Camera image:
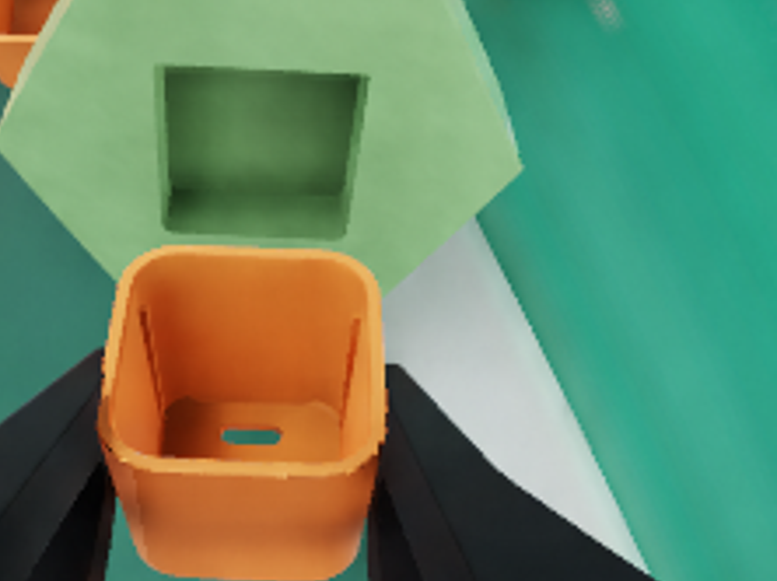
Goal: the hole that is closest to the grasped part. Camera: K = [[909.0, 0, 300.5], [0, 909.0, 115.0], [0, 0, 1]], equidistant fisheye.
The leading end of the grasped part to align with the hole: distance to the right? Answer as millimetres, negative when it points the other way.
-0.5
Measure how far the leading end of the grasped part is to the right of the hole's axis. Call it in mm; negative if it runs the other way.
0.5
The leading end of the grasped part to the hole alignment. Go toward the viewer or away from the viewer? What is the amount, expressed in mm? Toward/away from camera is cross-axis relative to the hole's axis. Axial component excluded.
Toward, 1.8 mm
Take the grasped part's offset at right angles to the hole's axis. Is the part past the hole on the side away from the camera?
Yes
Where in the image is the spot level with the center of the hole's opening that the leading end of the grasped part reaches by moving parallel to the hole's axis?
(259, 168)
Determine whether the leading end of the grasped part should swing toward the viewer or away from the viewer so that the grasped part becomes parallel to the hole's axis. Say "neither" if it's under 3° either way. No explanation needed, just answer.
neither
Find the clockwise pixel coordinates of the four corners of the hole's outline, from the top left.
(153, 64), (370, 74), (346, 241), (160, 232)
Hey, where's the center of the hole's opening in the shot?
(257, 159)
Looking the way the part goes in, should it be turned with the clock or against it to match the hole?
With it
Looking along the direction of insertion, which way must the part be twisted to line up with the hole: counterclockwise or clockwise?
clockwise
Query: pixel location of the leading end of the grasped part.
(252, 327)
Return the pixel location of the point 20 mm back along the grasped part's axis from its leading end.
(245, 452)
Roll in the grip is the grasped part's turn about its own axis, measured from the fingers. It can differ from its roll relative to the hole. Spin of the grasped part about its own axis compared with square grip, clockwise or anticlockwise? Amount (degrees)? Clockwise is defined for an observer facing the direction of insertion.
Anticlockwise, 2°
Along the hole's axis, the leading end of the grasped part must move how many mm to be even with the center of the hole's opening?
33.8 mm
